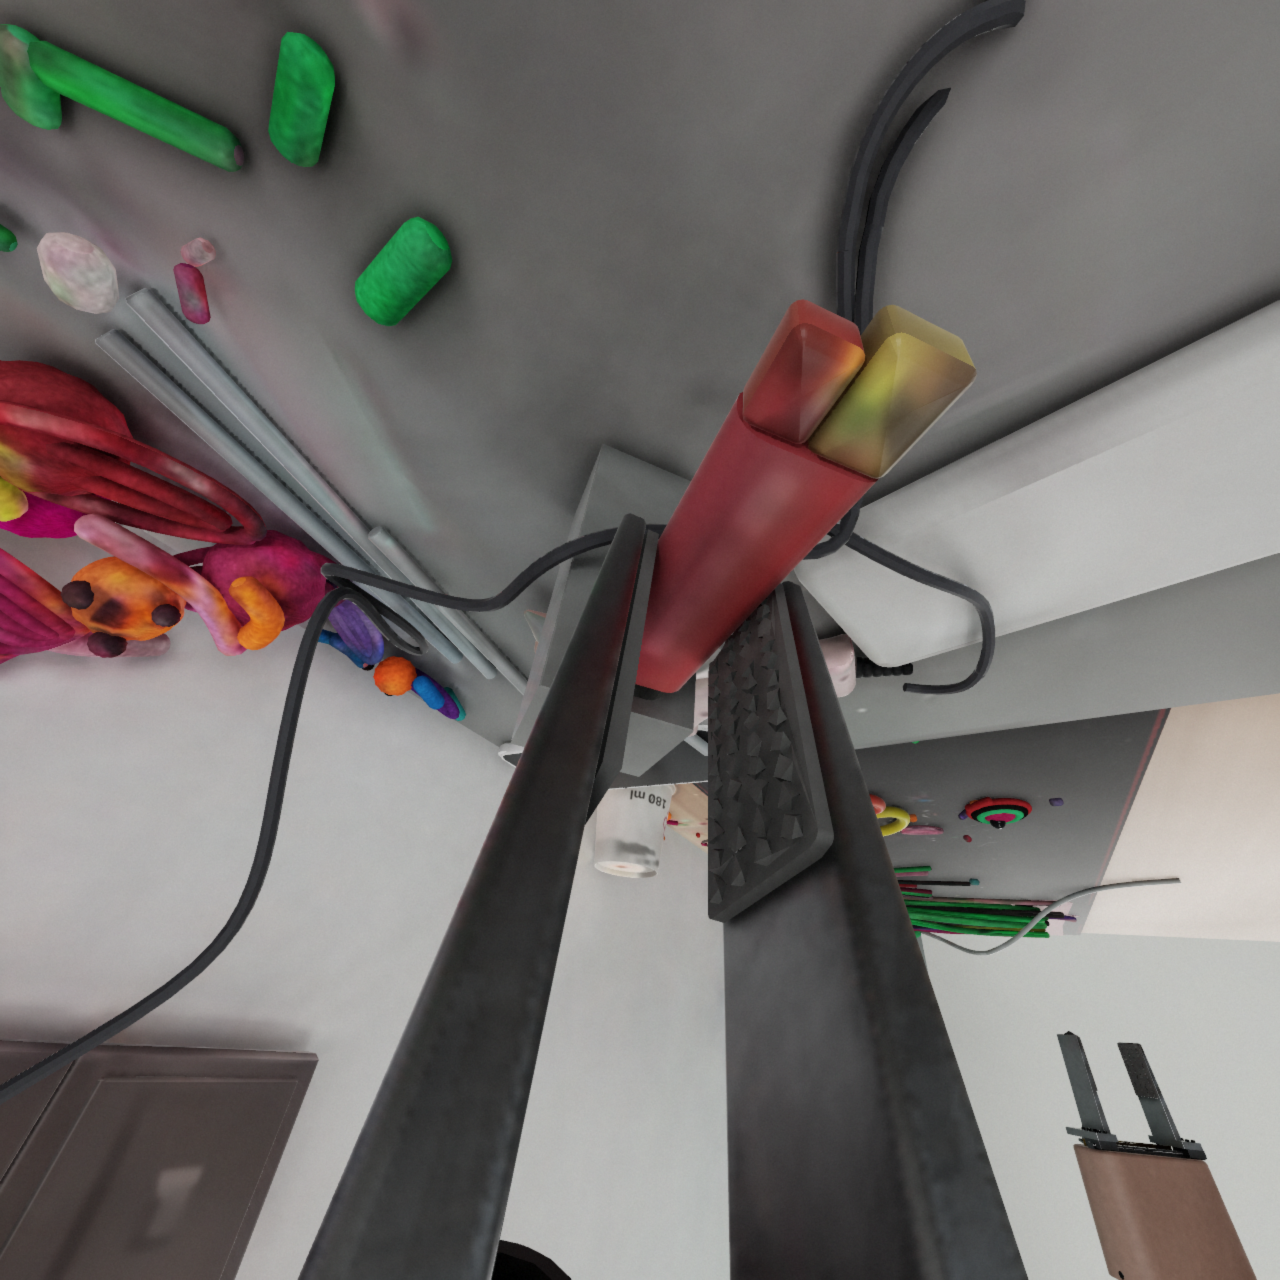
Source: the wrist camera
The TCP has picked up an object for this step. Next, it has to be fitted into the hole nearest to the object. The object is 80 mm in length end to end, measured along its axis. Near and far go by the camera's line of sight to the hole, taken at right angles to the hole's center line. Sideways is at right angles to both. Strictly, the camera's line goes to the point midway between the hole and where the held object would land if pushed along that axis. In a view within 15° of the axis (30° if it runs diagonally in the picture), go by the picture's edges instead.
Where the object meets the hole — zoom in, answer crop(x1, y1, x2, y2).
crop(500, 380, 900, 780)
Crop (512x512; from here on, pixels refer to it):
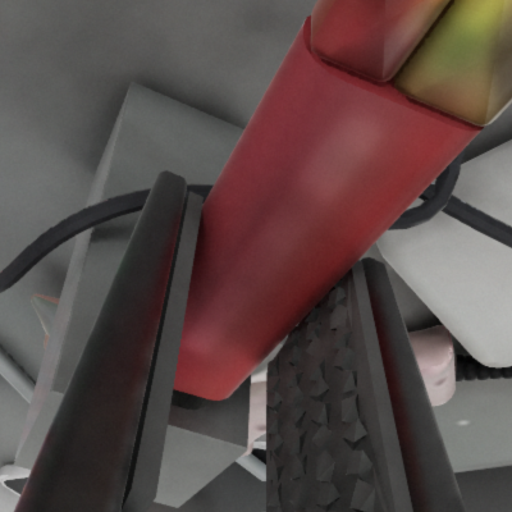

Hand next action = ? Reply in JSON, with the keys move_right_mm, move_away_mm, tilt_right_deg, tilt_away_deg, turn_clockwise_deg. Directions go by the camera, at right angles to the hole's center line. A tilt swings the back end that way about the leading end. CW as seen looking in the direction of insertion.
{"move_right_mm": -3.4, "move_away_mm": 0.0, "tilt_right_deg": 1, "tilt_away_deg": 3, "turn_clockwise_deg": 0}

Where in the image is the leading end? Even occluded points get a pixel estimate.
(180, 367)

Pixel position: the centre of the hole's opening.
(156, 367)

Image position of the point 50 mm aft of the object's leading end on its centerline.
(321, 175)

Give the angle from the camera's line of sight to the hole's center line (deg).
36°

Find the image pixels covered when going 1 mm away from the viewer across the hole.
4.4

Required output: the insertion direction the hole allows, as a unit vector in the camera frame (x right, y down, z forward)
[-0.38, 0.52, 0.77]

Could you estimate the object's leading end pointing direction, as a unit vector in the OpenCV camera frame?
[-0.33, 0.49, 0.80]

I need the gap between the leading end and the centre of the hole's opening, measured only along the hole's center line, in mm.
4.5 mm

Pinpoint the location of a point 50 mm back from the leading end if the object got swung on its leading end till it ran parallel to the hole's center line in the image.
(336, 169)

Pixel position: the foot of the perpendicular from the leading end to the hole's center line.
(165, 355)

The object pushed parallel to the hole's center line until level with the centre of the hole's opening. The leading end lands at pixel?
(170, 378)
